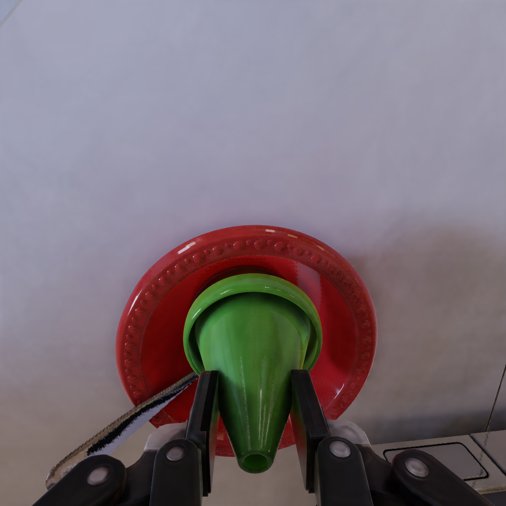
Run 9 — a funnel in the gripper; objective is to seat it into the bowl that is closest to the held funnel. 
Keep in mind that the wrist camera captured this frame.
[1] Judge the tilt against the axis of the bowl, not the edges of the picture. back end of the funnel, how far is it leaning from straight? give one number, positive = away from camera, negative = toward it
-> +5°
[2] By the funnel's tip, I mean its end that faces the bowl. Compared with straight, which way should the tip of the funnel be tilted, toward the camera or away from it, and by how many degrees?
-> Away from the camera, 5°
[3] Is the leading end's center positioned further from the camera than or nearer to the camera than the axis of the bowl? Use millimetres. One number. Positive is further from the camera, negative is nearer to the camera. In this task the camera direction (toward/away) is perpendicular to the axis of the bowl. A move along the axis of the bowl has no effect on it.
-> -22
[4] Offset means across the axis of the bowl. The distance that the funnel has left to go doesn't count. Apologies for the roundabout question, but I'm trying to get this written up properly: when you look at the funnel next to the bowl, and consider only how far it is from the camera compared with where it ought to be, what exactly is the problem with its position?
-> It's too close to the camera
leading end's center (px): (252,331)
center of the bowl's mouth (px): (253,359)
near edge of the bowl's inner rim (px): (229,248)
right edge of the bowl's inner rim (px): (367,334)
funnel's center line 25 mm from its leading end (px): (253,365)
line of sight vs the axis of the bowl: 37 degrees
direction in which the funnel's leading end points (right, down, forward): [-0.02, -0.40, 0.92]
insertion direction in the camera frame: [-0.12, -0.30, 0.95]
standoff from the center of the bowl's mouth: 6 mm
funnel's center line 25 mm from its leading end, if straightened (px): (259,360)
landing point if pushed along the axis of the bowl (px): (251,325)
